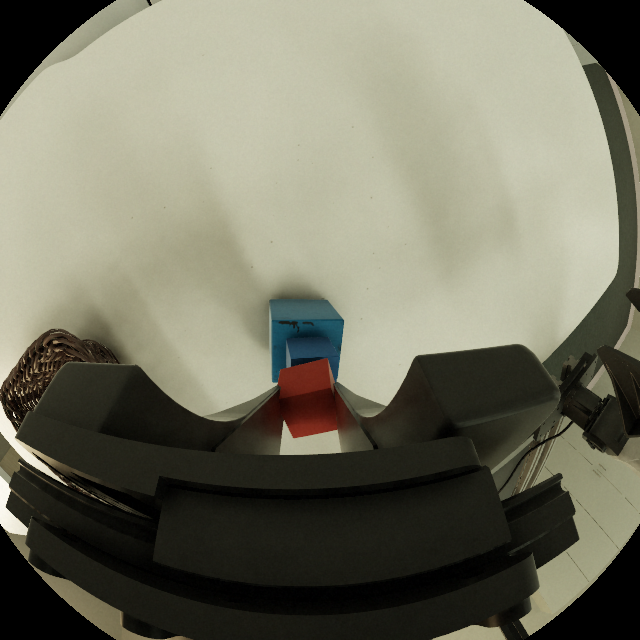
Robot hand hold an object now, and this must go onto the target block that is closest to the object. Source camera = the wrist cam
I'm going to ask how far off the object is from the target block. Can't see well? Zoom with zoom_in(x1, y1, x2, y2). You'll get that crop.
zoom_in(250, 310, 370, 430)
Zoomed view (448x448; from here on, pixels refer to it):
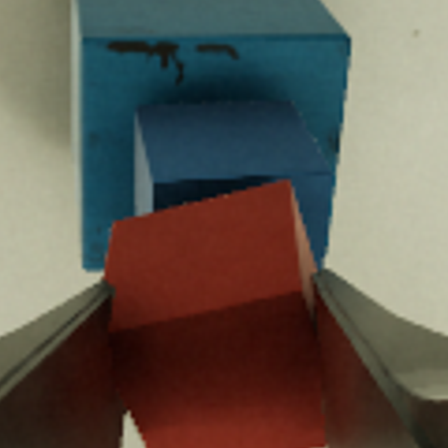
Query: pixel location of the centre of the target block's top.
[241, 254]
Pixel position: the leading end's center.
[225, 274]
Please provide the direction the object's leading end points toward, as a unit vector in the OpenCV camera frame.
[-0.03, -0.36, 0.93]
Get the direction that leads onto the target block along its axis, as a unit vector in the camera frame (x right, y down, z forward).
[-0.20, -0.35, 0.91]
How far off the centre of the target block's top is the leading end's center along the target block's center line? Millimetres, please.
5 mm
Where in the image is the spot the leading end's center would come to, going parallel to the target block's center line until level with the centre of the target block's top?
[220, 257]
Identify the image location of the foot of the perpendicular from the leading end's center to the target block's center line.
[246, 271]
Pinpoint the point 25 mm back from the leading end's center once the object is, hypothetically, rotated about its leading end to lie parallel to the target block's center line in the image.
[257, 373]
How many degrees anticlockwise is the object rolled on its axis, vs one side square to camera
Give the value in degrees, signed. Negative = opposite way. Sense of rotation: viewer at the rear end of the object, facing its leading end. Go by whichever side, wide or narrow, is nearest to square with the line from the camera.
16
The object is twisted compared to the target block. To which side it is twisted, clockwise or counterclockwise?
Counterclockwise
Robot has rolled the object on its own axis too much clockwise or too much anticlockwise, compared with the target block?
anticlockwise
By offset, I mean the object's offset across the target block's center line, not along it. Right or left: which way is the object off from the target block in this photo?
It's off to the left.
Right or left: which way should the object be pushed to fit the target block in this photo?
It should be pushed to the right.
